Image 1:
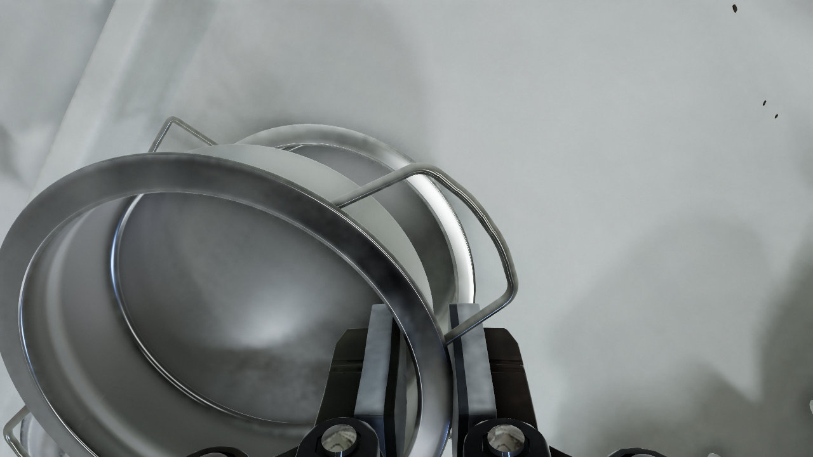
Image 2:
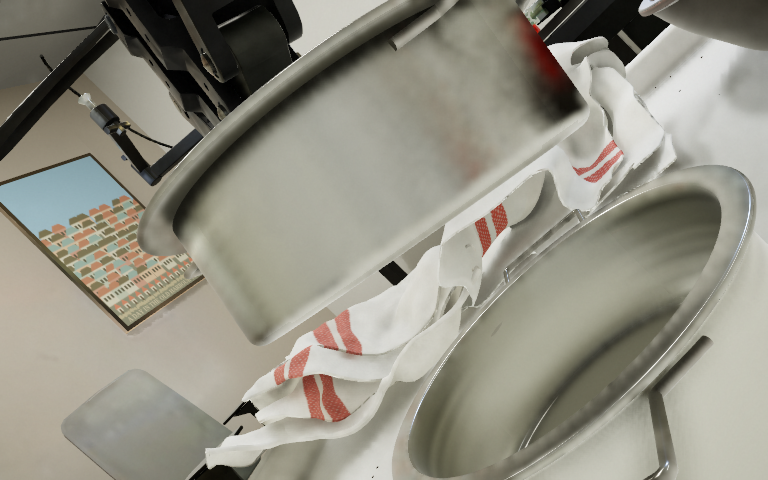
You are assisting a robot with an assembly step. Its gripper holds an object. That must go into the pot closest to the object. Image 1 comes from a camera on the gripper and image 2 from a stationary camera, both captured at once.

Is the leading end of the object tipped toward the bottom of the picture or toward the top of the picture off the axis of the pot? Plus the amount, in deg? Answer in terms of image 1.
up, 10.7°
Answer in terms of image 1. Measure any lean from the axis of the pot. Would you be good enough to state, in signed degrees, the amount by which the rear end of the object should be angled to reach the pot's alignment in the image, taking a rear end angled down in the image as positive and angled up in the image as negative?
-10.7°
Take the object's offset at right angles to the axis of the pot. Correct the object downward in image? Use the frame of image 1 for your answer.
Yes
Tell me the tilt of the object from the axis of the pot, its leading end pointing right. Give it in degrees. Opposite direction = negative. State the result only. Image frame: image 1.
-0.4
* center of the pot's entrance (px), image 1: [315, 285]
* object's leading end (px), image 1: [267, 303]
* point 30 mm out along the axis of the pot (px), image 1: [280, 324]
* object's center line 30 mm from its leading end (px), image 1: [215, 381]
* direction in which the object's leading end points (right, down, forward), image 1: [0.14, -0.43, 0.89]
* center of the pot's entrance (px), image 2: [543, 318]
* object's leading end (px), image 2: [422, 235]
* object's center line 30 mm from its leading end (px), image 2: [343, 123]
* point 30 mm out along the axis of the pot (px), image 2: [449, 224]
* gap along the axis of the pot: 33 mm
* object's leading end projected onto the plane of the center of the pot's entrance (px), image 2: [528, 341]
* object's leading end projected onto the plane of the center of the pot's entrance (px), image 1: [308, 263]
